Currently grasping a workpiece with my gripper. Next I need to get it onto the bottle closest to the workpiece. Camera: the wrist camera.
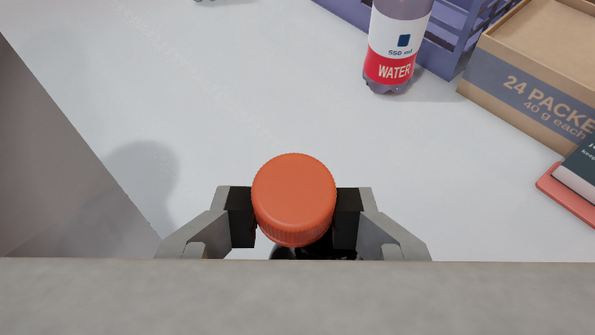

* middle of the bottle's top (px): (327, 231)
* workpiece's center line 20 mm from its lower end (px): (293, 190)
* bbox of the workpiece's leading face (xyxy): [255, 173, 333, 247]
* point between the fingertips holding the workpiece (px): (294, 198)
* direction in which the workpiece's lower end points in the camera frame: [0.00, 0.41, 0.91]
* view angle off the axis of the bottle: 24°
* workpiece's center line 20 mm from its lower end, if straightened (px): (292, 182)
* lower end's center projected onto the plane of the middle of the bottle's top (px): (294, 217)
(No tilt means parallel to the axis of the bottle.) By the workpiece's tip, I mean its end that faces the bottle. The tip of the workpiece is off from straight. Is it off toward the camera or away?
away
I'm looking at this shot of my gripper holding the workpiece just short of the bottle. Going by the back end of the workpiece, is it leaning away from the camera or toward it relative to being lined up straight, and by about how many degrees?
Toward the camera, 9°
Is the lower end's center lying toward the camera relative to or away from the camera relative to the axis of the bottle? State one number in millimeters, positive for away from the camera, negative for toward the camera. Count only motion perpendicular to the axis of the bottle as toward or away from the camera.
6
